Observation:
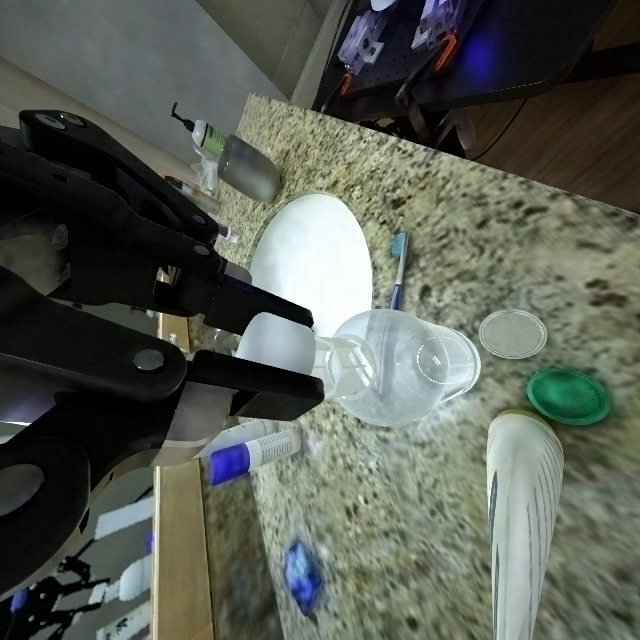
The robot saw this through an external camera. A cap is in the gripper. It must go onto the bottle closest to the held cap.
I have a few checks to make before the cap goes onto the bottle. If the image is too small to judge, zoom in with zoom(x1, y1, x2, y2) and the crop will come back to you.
zoom(220, 270, 380, 430)
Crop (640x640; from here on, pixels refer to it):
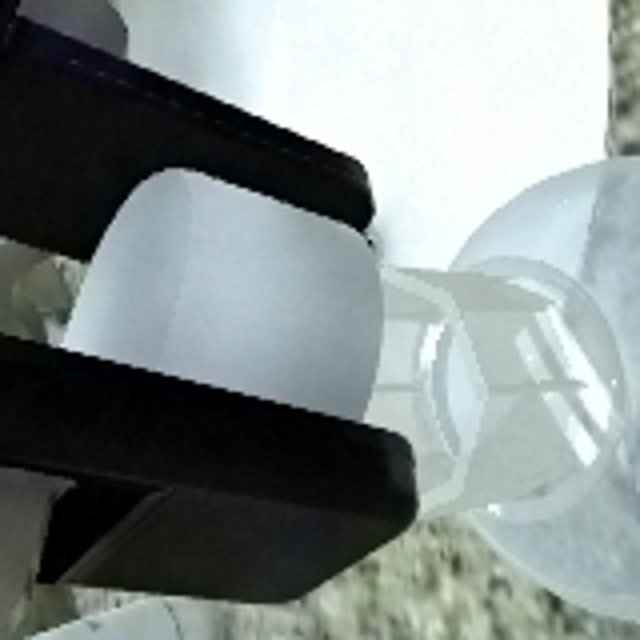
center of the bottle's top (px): (387, 392)
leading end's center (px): (297, 366)
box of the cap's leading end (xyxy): [226, 224, 385, 525]
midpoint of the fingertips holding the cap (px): (339, 367)
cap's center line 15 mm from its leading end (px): (150, 327)
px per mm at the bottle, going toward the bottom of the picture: 11.0
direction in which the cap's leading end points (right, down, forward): [0.80, 0.33, 0.51]
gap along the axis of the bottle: 4 mm
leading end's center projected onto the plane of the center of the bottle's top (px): (330, 365)
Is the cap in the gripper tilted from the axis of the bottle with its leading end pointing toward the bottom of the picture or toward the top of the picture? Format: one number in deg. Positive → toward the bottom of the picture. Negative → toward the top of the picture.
14
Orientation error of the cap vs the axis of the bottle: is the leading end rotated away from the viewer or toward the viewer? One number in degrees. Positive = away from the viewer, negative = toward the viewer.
-9
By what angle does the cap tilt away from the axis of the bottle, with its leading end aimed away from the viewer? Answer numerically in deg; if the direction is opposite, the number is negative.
-9
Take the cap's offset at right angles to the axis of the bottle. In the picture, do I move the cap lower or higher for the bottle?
Move it lower in the picture.
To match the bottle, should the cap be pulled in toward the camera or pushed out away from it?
Pulled in
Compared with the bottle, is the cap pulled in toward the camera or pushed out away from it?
Pushed out
